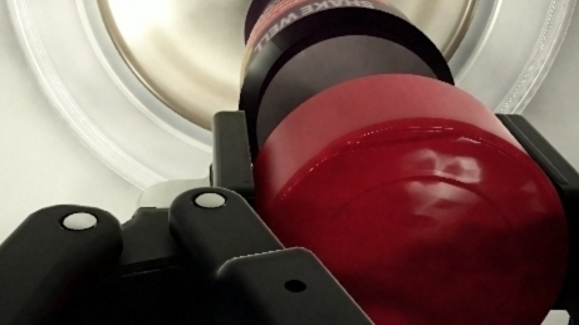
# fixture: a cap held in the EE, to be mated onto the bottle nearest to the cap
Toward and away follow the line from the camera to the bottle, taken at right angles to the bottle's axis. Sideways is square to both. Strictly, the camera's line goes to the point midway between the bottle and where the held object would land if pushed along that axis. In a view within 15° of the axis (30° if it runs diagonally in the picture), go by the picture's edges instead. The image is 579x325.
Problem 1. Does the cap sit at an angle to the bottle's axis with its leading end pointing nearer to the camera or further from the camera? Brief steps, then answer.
If it were straight, the cap would be seen about 25° from end-on
It's seen about 30° from end-on
Its tail end leans 30 - 25 = 5° further from the camera, so its leading end points nearer to the camera
=> Nearer
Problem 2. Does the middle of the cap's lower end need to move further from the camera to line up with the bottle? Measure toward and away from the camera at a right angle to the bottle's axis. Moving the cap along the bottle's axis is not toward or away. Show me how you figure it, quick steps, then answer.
Leading end at (383, 203), bottle at (353, 129)
Gap along the axis ≈ 34.1 mm
Pushed straight on, it lands at (358, 141)
Its miss has a component of 13.1 px further from the camera
Scale that way ≈ 4.32 px/mm
Offset = 13.1 / 4.32 = 3.0 mm
=> No
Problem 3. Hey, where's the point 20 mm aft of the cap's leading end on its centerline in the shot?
(409, 263)
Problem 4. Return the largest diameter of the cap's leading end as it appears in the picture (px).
280 px
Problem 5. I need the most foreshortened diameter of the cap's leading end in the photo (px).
243 px
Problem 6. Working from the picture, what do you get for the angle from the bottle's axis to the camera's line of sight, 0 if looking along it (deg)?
20 deg
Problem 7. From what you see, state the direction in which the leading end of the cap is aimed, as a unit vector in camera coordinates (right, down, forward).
[-0.01, -0.35, 0.94]
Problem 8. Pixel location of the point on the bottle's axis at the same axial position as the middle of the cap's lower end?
(376, 189)
